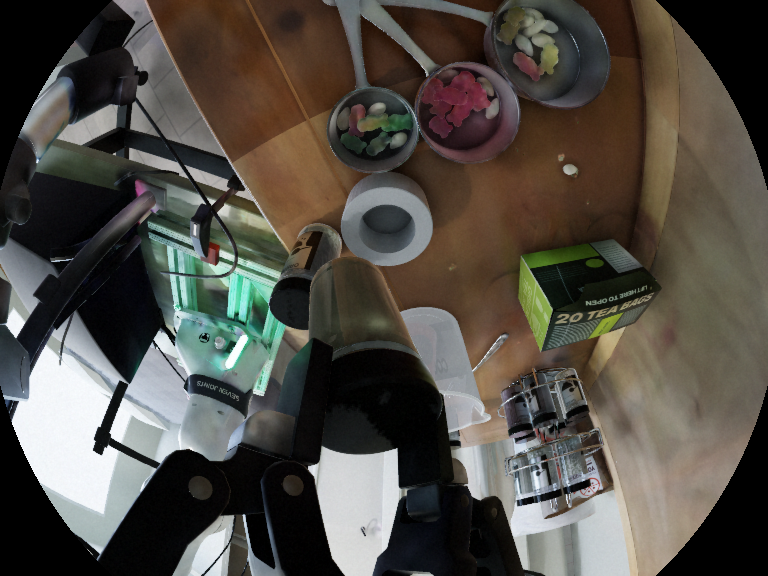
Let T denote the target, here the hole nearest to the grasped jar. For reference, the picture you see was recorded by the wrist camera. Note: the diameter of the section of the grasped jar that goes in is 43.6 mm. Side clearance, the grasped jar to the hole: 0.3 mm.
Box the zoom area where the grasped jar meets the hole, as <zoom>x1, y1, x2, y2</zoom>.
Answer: <zoom>140, 130, 560, 550</zoom>
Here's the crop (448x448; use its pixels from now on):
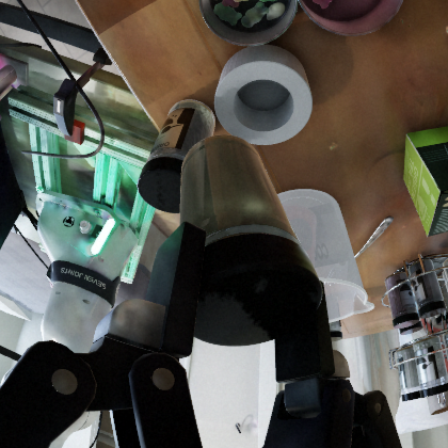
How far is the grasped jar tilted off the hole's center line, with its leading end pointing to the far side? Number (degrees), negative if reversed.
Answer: 16
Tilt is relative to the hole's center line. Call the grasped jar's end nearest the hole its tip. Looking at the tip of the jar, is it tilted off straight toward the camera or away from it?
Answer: Away
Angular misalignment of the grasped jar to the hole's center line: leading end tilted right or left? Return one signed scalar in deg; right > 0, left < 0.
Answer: -11
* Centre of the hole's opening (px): (263,106)
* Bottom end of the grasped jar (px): (221,170)
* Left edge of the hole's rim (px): (232,104)
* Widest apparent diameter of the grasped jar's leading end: 79 px
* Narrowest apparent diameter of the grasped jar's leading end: 69 px
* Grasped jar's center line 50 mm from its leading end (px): (234,231)
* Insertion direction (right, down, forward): [0.01, -0.69, 0.73]
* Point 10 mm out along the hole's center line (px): (263,114)
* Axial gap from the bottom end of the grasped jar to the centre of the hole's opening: 68 mm
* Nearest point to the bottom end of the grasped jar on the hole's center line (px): (262,172)
